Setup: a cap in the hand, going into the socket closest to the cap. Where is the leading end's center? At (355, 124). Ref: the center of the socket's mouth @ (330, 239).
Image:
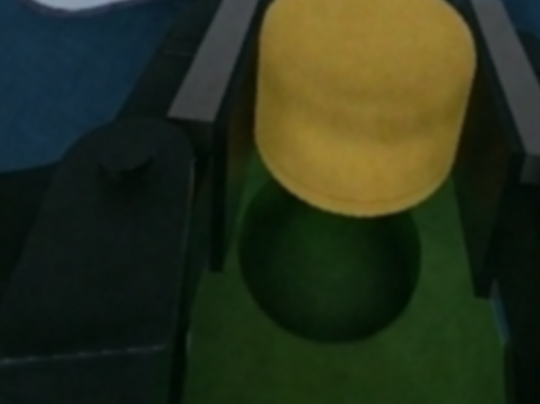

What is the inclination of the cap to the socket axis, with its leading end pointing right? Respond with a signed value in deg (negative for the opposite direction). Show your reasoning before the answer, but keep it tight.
Leading end at (355, 124)
10 mm back along its center line: (362, 74)
If it were straight, that would be at (364, 75)
The difference has a component of 2.0 px left
At about 6.87 px/mm, that's 2.0 / 6.87 = 0.3 mm
Its back end leans asin(0.3 / 10) = 2° that way, so its leading end points right
Final answer: 2
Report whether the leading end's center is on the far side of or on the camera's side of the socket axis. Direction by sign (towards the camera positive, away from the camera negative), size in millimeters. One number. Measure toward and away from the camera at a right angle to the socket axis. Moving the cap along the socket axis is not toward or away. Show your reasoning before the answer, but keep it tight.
Leading end at (355, 124), socket at (330, 239)
Gap along the axis ≈ 33.1 mm
Pushed straight in, it lands at (330, 257)
Its miss has a component of 18.3 px towards the camera
Scale that way ≈ 5.42 px/mm
Offset = 18.3 / 5.42 = 3.4 mm
Final answer: 3.4
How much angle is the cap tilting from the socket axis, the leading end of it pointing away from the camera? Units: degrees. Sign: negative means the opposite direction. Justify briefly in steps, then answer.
If it were straight, the cap would be seen about 43° from end-on
It's seen about 43° from end-on
Its back end leans 43 - 43 = 0°
Final answer: 0
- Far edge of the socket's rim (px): (345, 162)
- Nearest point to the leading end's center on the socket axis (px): (355, 107)
